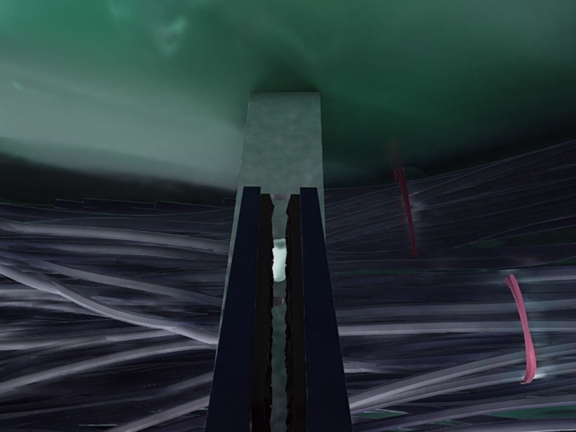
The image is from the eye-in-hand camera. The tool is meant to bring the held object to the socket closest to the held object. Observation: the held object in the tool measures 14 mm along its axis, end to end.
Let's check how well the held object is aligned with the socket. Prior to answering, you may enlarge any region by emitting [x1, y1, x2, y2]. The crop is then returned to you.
[230, 210, 340, 320]
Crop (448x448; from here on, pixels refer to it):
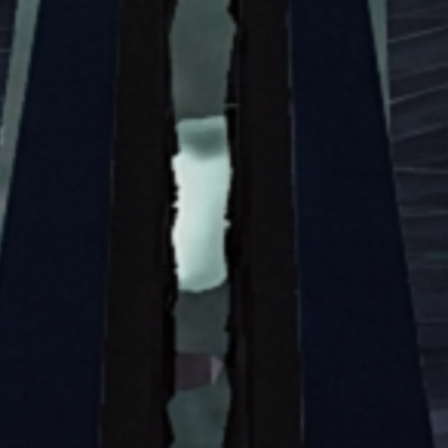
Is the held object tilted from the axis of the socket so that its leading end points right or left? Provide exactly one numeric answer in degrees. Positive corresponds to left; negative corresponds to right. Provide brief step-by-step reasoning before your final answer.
Leading end at (196, 291)
10 mm back along its center line: (200, 176)
If it were straight, that would be at (189, 176)
The difference has a component of 10.9 px right
At about 17.56 px/mm, that's 10.9 / 17.56 = 0.6 mm
Its tail end leans asin(0.6 / 10) = 3° that way, so its leading end points left
Answer: 3
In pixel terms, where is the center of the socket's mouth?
(182, 371)
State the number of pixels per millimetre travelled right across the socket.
16.1
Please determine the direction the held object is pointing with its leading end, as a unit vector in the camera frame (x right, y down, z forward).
[-0.04, 0.73, 0.68]
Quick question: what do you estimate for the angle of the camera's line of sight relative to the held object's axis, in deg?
41 deg
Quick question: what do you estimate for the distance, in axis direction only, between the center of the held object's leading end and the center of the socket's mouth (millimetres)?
7.8 mm
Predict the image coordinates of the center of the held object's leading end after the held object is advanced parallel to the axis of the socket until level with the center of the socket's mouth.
(200, 373)
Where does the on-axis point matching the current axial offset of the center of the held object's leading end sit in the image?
(177, 289)
